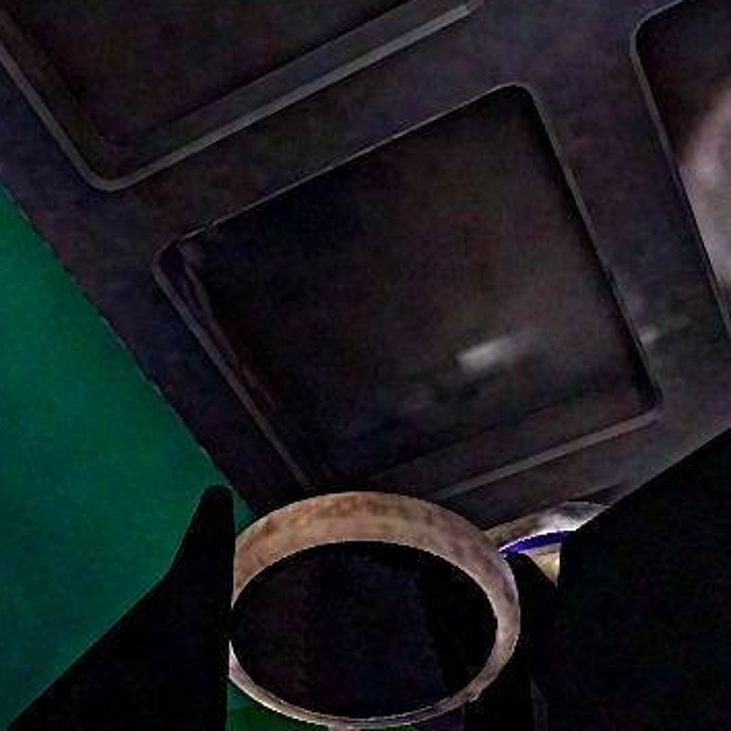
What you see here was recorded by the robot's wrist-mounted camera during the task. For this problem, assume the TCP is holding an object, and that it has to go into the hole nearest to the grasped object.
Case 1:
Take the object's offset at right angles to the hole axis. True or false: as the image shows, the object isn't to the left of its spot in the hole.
False
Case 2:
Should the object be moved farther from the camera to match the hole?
No
